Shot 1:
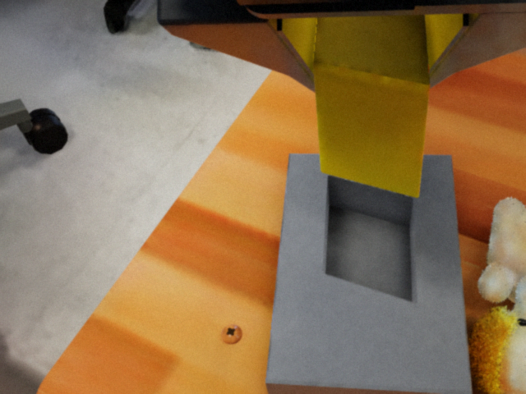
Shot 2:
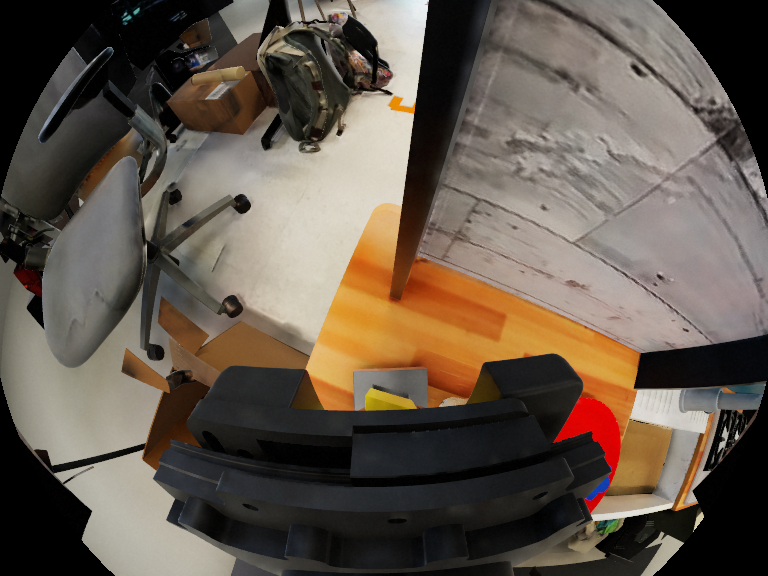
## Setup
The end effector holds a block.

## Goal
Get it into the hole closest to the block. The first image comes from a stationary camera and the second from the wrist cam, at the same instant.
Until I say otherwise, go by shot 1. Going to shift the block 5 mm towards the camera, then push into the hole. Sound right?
Not yet. Swing the block's tail end 3° towards the camera, pivoting on its leading end. Then make that move, and slide it straight in.
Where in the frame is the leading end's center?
[368, 136]
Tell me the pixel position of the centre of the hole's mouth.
[369, 234]
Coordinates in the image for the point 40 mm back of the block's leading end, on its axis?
[370, 22]
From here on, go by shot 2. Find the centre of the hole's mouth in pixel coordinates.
[392, 414]
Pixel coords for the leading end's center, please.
[392, 422]
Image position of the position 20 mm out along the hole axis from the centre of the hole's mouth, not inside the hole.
[392, 420]
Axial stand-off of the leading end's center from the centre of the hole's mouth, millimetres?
44 mm
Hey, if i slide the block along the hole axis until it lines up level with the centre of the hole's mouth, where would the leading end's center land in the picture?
[390, 408]
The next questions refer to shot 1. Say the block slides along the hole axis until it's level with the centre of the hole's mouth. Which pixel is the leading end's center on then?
[366, 221]
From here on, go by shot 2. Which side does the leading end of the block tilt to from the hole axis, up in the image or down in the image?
Down
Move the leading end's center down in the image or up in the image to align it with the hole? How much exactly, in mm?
Down, 5 mm
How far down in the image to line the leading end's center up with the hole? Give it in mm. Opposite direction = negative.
+5
